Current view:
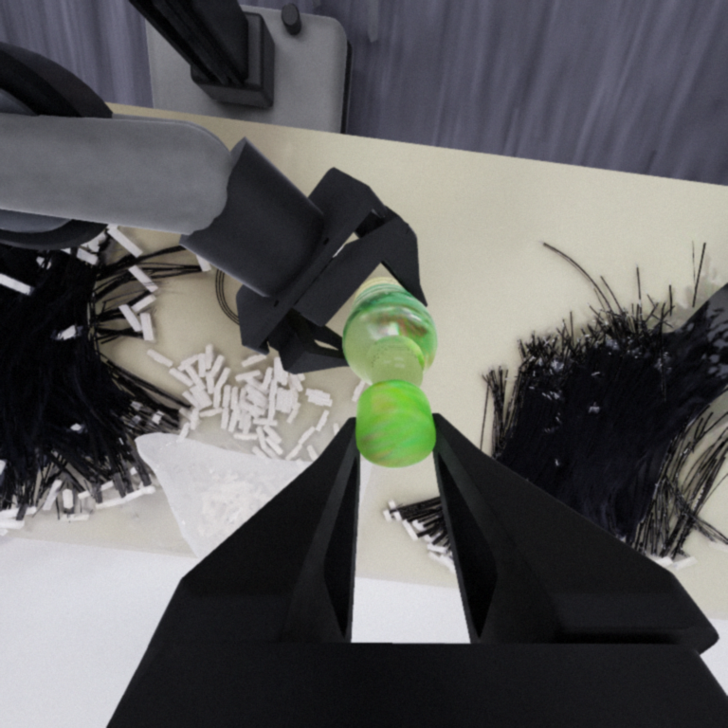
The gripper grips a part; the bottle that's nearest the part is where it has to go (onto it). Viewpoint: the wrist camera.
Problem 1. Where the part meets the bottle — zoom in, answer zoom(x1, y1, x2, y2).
zoom(300, 340, 460, 500)
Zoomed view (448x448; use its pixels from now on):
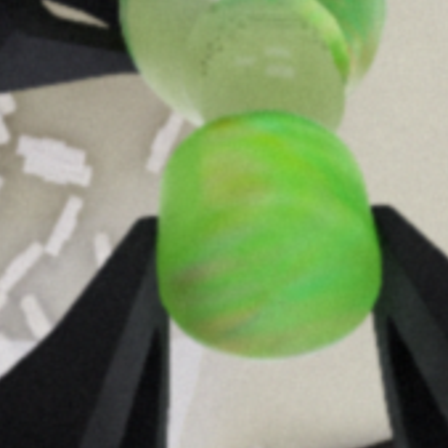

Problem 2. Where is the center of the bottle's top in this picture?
(272, 103)

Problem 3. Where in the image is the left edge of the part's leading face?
(161, 204)

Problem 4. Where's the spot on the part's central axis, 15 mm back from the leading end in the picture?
(267, 264)

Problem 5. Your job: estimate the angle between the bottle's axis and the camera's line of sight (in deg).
23°

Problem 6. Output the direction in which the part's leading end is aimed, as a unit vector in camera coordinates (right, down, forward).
[0.03, -0.50, 0.87]

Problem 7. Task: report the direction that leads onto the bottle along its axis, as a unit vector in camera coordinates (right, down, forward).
[0.03, -0.34, 0.94]

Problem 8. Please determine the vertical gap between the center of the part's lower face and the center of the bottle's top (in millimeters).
18.9 mm

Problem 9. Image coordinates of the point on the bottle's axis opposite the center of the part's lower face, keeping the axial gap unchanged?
(282, 153)

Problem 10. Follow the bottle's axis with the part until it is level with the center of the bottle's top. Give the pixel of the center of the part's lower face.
(254, 138)

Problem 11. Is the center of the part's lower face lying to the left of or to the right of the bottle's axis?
Left

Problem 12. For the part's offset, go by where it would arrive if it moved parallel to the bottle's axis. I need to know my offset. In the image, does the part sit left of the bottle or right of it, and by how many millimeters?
Left of it, 3.9 mm

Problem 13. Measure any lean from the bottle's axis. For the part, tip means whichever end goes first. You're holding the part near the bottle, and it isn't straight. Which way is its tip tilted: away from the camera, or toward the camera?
toward

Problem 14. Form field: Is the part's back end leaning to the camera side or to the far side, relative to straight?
The back end leans 10° to the far side.

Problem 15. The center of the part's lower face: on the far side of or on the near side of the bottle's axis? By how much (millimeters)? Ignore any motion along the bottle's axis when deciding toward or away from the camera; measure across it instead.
Far side, 5.9 mm
